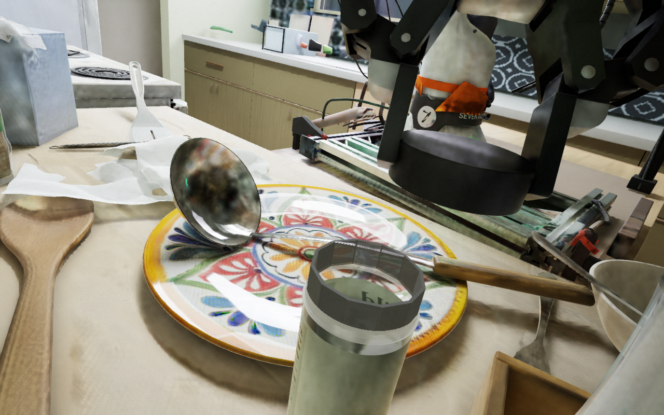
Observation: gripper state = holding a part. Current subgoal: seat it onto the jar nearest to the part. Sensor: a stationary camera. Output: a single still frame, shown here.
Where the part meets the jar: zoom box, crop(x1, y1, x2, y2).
crop(284, 30, 664, 410)
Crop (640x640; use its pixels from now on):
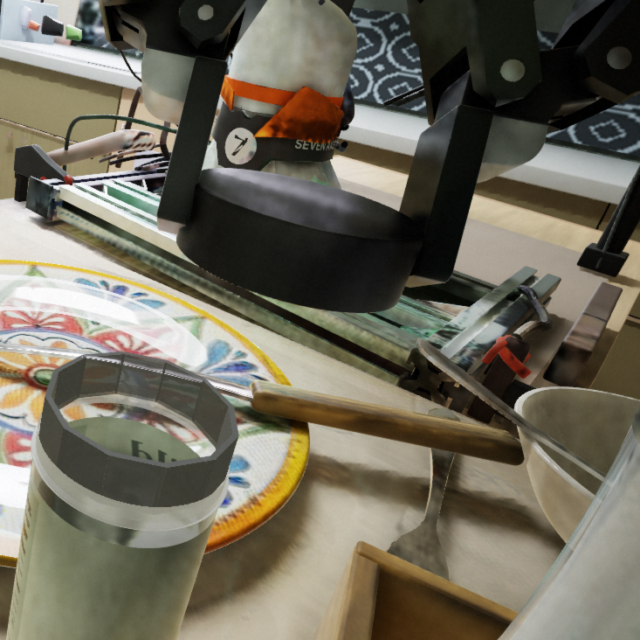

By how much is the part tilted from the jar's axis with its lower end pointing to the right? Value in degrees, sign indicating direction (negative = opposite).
-1

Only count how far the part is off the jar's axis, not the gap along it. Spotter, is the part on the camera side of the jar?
No

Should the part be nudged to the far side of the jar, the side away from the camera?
No
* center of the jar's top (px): (142, 401)
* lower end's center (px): (283, 263)
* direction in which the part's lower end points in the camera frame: [-0.17, 0.89, 0.41]
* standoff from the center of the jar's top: 33.4 mm
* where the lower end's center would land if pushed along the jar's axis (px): (245, 382)
